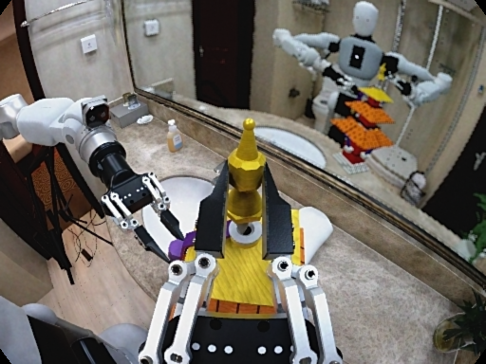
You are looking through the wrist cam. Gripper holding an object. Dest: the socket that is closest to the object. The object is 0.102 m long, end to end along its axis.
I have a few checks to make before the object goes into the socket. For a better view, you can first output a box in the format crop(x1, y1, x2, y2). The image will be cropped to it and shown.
crop(190, 190, 290, 290)
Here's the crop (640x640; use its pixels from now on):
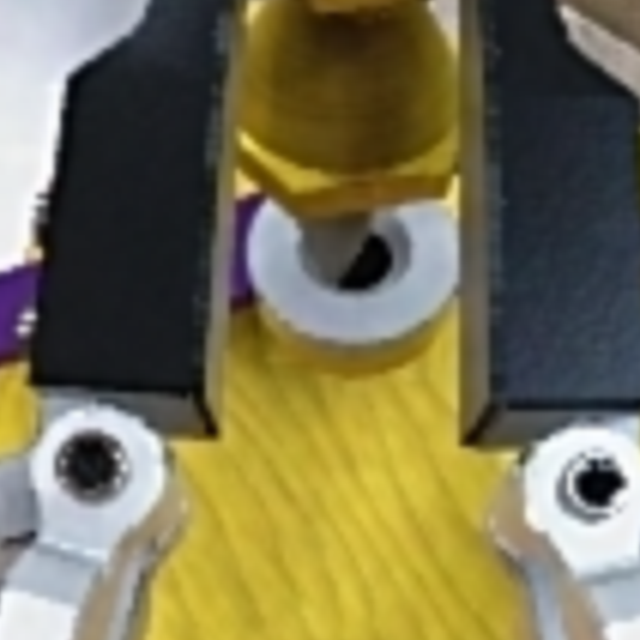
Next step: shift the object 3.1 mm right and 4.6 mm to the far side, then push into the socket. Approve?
Not yet. Swing the object's top 4 degrees to the near side, pivoting on its leading end. Then make that move, and push it straight in.
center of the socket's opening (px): (355, 248)
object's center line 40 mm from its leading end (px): (344, 69)
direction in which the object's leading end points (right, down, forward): [-0.04, 0.76, 0.65]
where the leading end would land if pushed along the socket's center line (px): (330, 275)
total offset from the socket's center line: 5.5 mm
